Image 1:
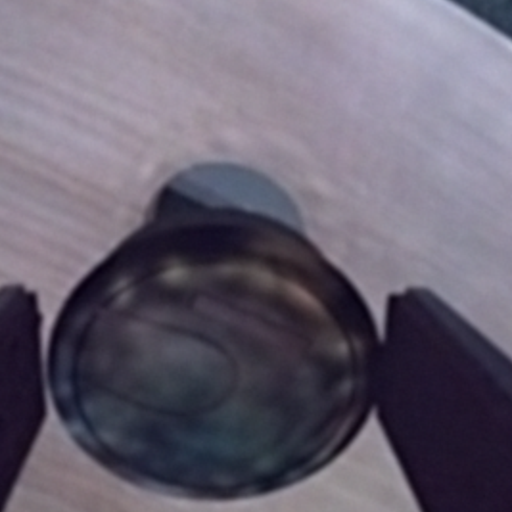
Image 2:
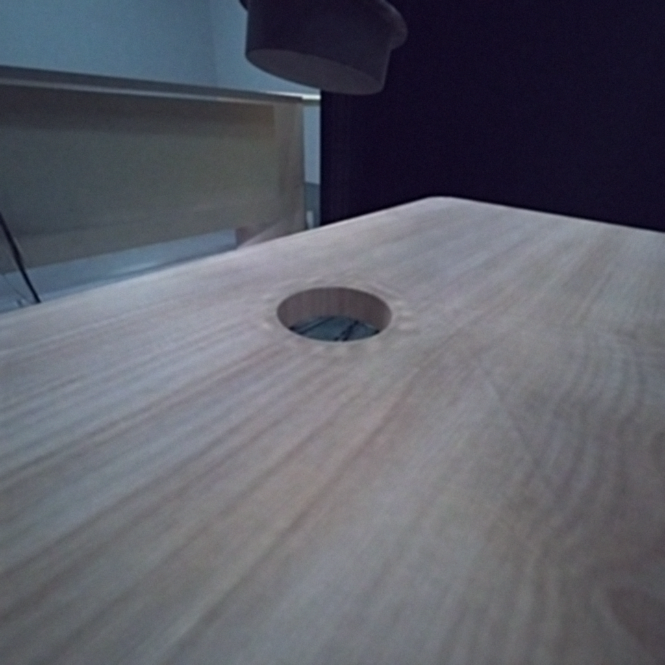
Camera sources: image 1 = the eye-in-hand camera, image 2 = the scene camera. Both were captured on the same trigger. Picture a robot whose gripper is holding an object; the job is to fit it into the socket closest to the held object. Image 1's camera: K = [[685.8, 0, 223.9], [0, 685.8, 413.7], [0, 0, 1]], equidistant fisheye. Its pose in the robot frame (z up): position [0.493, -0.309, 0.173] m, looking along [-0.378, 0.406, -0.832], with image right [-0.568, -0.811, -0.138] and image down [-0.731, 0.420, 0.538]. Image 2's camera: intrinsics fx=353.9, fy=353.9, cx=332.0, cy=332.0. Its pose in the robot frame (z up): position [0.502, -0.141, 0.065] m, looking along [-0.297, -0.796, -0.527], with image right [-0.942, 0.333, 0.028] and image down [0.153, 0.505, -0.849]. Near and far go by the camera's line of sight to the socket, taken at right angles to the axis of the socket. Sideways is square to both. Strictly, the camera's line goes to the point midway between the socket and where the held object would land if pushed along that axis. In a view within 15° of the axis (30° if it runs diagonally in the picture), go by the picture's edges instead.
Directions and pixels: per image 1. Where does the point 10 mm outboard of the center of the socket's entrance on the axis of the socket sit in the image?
(216, 256)
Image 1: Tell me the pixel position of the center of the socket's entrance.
(222, 244)
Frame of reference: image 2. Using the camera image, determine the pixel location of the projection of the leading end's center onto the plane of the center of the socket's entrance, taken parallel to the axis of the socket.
(314, 295)
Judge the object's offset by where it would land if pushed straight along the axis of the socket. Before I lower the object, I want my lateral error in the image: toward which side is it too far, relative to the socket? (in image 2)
The left.
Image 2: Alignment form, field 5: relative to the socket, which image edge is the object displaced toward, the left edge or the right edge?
Left edge
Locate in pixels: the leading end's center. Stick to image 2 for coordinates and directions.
(315, 75)
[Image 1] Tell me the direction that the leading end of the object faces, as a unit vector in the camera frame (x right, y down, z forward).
[-0.02, -0.63, 0.77]
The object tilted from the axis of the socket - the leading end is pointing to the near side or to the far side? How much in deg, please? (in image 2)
7.0° to the near side
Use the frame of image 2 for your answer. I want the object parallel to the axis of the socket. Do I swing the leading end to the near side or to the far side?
far side
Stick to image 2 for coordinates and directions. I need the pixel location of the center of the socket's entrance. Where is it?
(334, 309)
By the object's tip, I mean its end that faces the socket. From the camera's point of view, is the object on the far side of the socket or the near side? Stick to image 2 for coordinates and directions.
The far side
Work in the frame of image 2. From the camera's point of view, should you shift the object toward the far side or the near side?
The near side
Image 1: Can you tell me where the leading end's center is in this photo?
(215, 329)
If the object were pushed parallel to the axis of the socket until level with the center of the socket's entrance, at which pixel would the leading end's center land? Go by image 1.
(258, 205)
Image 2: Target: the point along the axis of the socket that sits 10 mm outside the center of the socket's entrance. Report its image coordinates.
(335, 286)
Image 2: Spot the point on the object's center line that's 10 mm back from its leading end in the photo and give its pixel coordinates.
(320, 34)
